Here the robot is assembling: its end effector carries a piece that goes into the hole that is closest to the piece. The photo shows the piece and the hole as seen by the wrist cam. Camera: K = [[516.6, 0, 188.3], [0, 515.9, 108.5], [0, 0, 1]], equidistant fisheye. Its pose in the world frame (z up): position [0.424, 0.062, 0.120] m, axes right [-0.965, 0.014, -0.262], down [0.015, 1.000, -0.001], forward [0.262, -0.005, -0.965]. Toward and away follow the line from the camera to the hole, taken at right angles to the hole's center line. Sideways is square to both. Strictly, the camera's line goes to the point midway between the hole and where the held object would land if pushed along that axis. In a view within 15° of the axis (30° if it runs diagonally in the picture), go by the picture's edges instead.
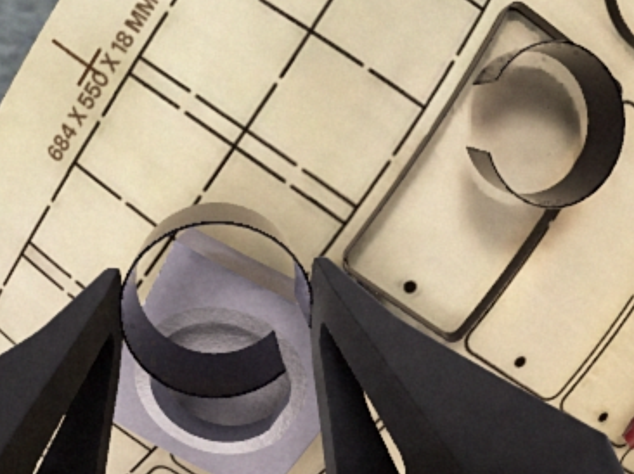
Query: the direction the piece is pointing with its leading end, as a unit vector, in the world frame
[0.22, 0.00, -0.98]
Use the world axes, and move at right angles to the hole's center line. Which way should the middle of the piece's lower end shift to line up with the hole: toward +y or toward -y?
+y
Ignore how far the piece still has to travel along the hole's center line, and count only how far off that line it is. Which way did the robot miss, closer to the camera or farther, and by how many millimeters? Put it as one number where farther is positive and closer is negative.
-41 mm
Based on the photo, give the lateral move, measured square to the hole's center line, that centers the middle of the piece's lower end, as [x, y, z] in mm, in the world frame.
[3.2, 43.0, 0.0]
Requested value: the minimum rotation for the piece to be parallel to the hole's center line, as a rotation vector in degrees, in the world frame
[0, 13, 0]
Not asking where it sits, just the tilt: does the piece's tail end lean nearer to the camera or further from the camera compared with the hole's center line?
nearer
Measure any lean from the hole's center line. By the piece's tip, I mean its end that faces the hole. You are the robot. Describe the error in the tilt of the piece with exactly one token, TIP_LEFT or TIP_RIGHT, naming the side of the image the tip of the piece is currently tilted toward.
TIP_LEFT
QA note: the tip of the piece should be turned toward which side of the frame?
Right
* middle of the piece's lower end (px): (215, 282)
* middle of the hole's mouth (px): (218, 386)
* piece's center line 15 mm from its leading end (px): (216, 302)
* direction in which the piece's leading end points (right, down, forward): [0.05, 0.01, 1.00]
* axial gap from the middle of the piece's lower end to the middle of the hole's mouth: 18 mm
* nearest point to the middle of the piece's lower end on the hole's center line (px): (204, 416)
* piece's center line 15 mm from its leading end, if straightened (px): (202, 302)
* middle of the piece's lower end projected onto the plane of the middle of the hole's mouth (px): (228, 263)
